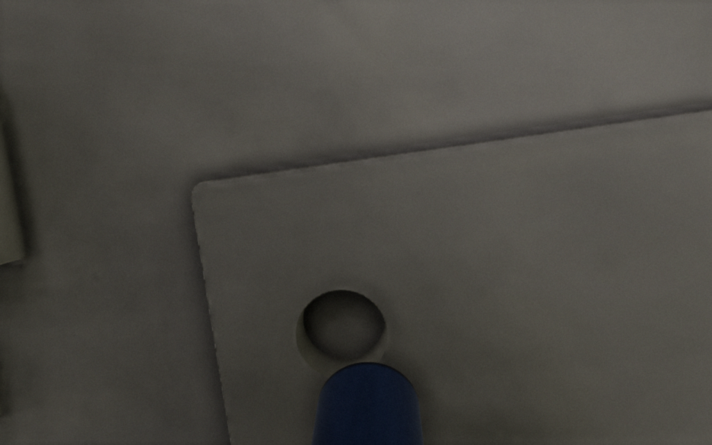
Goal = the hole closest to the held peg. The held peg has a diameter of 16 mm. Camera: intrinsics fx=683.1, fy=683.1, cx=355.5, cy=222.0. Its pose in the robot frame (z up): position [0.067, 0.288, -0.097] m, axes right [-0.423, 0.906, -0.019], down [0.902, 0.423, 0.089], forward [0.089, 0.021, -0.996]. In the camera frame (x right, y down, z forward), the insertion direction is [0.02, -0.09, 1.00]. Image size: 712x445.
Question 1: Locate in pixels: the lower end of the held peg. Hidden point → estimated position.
[368, 406]

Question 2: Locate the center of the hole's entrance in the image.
[341, 335]

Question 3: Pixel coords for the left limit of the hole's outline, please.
[296, 331]

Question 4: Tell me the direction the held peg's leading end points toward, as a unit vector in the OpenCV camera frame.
[0.03, -0.28, 0.96]

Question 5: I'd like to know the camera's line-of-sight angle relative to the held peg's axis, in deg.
31

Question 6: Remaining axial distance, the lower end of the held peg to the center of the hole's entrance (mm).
Can't tell exactly when looking along the axis: roughly 17 to 31 mm. A look from the side would settle it.

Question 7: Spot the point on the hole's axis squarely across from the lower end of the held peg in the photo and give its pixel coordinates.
[336, 366]

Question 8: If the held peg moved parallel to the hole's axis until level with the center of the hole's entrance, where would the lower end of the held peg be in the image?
[368, 369]

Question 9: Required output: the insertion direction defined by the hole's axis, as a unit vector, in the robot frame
[0.00, 0.00, -1.00]

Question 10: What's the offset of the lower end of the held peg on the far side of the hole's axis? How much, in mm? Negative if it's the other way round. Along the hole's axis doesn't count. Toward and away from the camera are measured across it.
+6.1

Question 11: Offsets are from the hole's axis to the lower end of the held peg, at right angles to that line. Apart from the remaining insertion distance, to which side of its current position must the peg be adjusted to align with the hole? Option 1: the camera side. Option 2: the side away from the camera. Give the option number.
1

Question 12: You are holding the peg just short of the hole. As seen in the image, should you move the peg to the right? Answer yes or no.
No

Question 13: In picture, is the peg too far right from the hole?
Yes

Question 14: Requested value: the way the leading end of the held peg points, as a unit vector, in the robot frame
[-0.18, -0.07, -0.98]

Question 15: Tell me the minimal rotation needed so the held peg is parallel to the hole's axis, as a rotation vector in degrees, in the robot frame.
[4, -10, 0]

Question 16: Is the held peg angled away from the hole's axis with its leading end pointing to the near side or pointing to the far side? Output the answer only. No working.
near side

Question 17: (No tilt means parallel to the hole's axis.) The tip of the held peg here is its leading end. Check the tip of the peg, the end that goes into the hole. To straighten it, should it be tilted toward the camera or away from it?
Away from it
